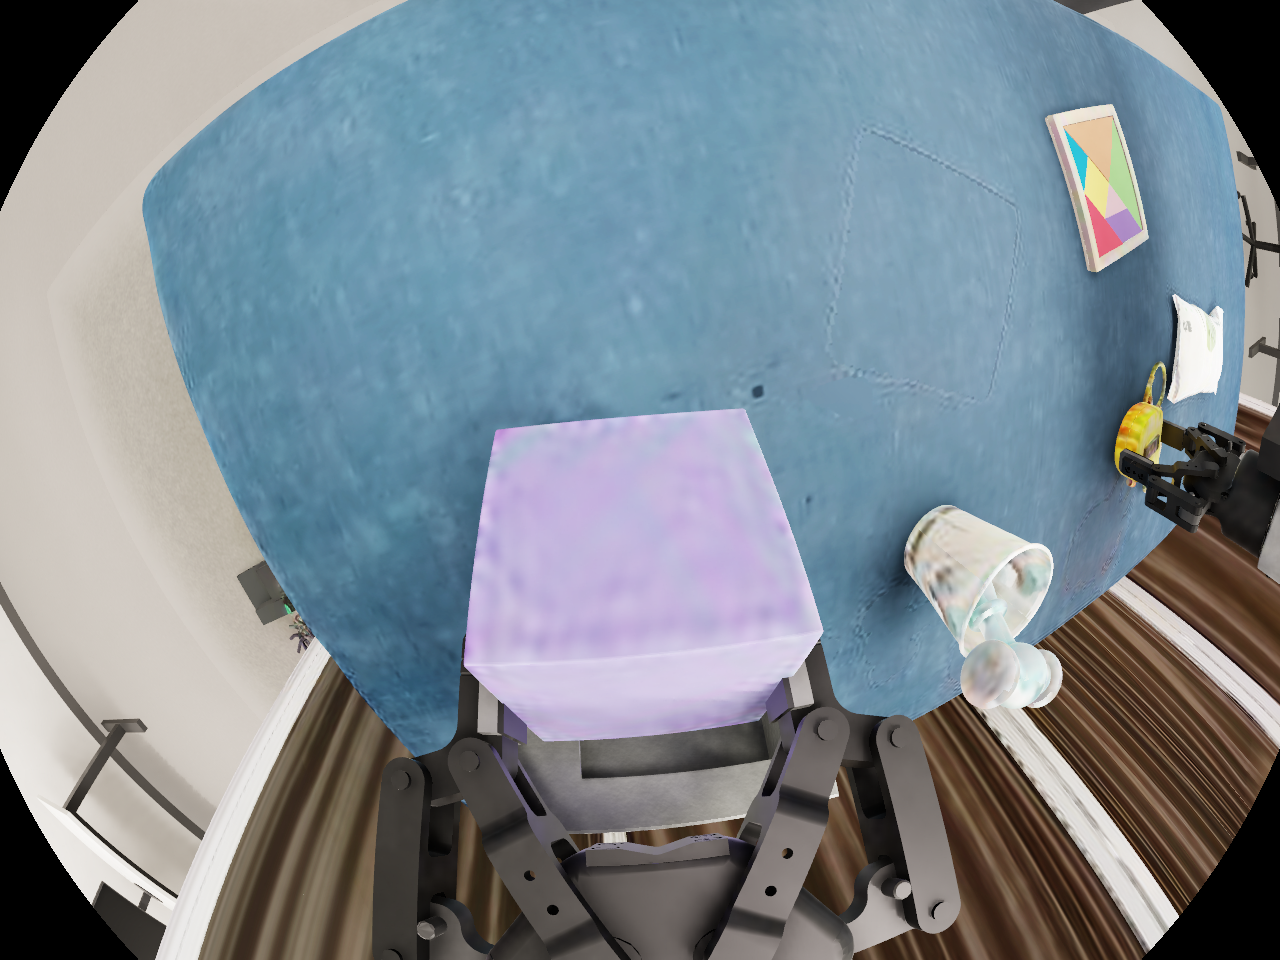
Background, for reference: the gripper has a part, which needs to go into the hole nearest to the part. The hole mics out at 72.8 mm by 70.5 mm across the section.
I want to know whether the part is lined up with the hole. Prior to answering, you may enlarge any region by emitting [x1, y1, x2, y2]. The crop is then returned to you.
[350, 400, 830, 880]
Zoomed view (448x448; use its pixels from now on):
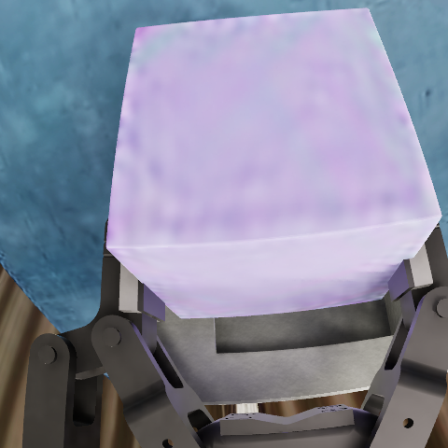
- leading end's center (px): [273, 225]
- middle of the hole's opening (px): [304, 260]
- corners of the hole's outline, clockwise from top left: [209, 185], [374, 178], [408, 332], [215, 353]
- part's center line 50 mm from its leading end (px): [265, 156]
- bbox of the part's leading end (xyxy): [180, 141, 382, 319]
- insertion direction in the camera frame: [-0.08, 0.67, 0.73]
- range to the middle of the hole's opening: 18.0 cm
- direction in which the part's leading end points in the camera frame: [0.05, 0.67, 0.74]
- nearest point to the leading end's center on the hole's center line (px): [309, 249]
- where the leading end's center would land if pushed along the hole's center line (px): [270, 237]
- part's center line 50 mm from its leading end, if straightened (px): [288, 155]
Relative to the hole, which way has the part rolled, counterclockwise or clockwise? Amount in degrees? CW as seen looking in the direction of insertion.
0 deg
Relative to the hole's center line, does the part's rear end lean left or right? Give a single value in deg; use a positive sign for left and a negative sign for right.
+7
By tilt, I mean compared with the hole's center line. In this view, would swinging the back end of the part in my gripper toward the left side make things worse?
Yes
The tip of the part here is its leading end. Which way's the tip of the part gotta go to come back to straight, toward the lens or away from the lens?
Toward
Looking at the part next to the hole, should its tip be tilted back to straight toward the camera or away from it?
Its tip should be tilted back toward the camera.
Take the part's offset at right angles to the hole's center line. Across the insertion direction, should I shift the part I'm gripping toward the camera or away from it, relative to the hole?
I should shift it toward the camera.
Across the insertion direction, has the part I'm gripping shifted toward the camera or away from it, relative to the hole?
It has shifted away from the camera.
